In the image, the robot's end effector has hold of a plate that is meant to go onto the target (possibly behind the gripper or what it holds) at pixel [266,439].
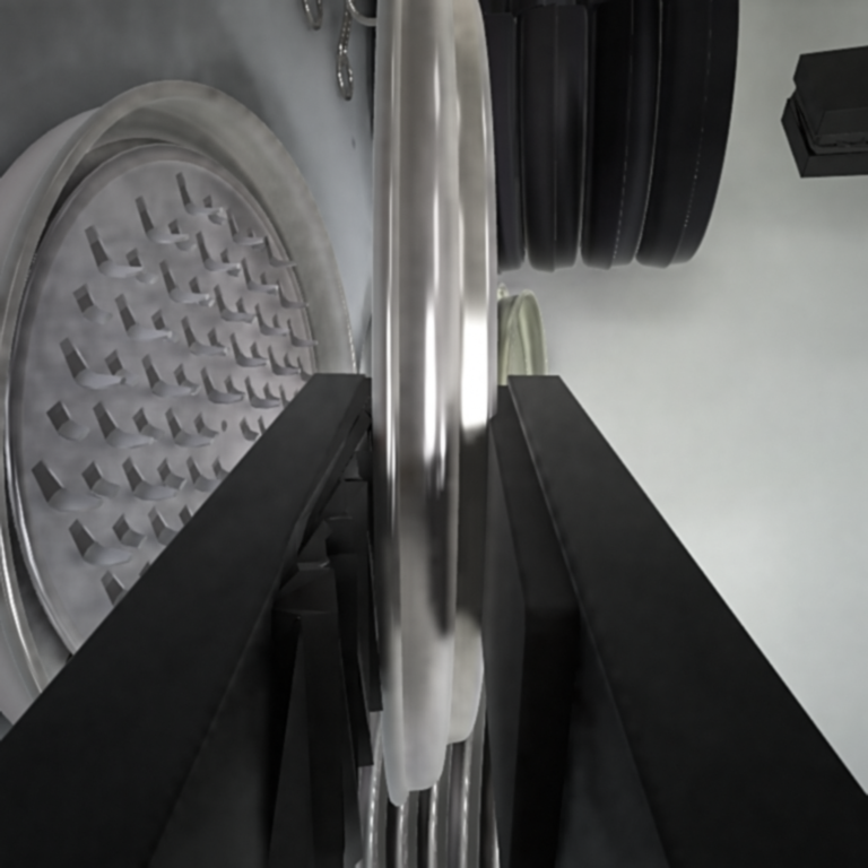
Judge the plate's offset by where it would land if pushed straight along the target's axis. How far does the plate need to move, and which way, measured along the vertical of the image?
12.7 mm toward the bottom
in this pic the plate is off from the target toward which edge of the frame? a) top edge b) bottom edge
a
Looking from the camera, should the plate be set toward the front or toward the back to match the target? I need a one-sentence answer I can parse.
It should be set toward the back.
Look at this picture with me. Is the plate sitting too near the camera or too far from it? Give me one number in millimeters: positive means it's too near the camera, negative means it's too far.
+7.7 mm
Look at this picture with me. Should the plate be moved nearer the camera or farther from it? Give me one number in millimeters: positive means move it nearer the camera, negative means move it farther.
-7.7 mm
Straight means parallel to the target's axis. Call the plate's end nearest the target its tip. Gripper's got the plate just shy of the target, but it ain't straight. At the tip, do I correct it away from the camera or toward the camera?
Away
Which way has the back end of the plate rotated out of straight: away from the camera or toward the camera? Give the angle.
Away from the camera, 12°
